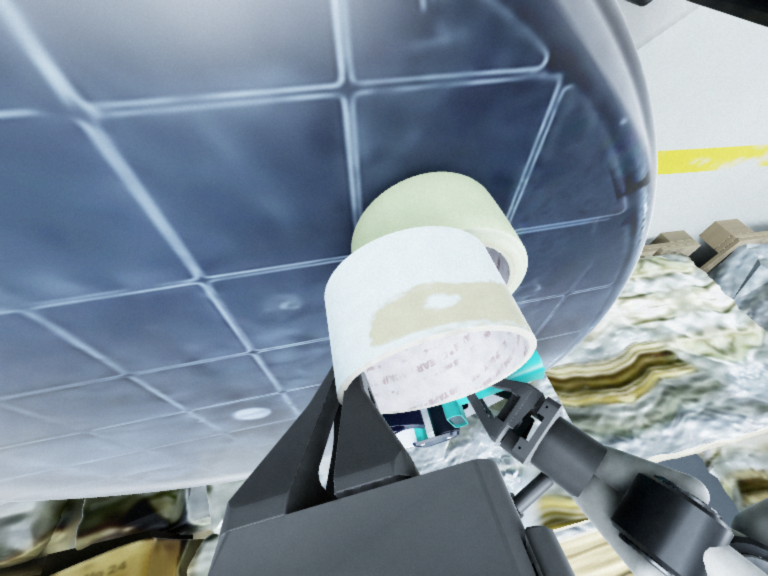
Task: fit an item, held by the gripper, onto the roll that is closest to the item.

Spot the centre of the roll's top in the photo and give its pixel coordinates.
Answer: (446, 293)
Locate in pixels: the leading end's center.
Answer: (408, 288)
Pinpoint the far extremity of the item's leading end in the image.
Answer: (424, 323)
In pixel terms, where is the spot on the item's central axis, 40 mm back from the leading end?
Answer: (431, 360)
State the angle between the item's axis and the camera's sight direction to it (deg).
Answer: 56.0°
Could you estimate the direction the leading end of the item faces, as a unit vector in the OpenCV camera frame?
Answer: [-0.21, -0.79, 0.58]
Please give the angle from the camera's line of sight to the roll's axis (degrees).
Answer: 58.3°
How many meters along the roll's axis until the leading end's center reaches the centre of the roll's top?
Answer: 0.0051 m
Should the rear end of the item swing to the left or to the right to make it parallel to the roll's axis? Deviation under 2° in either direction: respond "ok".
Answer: ok
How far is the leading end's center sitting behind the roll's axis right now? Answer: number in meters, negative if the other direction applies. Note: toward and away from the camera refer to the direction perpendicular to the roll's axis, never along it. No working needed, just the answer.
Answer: -0.0251
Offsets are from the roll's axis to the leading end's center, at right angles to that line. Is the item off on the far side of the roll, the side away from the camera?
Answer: No
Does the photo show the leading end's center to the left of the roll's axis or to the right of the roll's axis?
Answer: left
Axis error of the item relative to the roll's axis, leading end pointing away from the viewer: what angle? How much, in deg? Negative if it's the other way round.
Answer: -0.7
